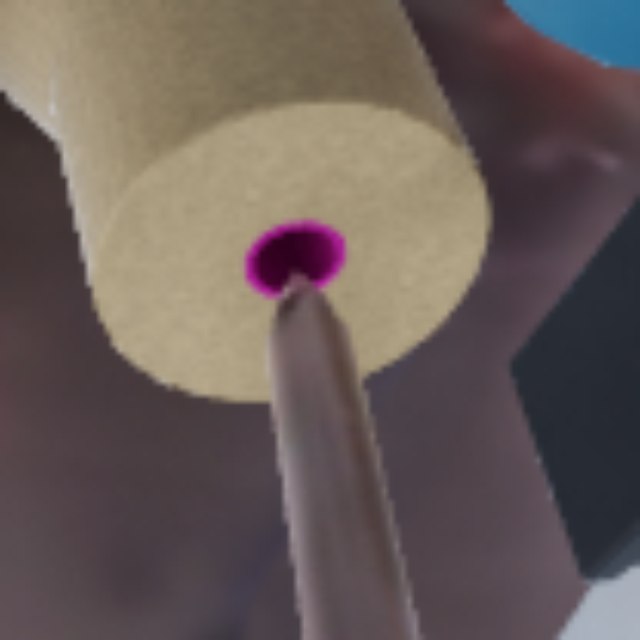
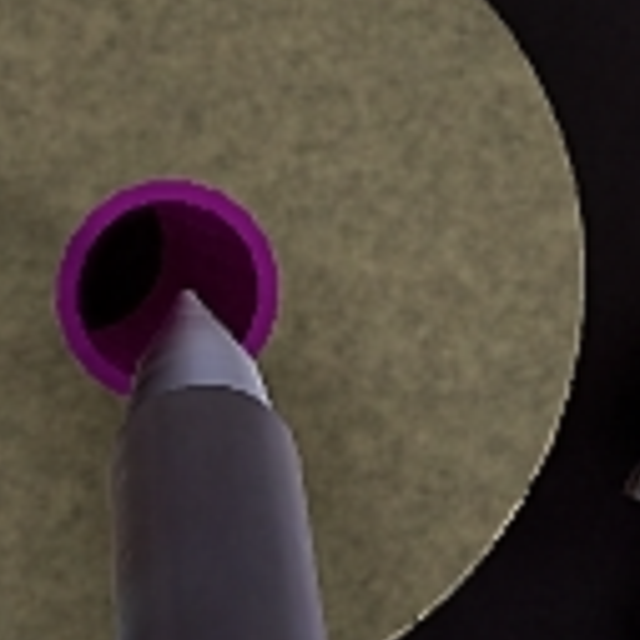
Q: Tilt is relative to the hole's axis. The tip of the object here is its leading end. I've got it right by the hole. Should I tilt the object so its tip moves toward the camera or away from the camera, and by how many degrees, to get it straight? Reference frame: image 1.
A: Tip toward the camera, 21°

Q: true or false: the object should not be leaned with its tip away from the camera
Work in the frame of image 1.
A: true

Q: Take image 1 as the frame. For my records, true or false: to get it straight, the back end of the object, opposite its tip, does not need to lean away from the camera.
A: False

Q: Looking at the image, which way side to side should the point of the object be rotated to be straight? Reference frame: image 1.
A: Left

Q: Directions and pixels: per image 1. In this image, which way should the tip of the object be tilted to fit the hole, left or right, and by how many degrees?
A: Left, 3 degrees
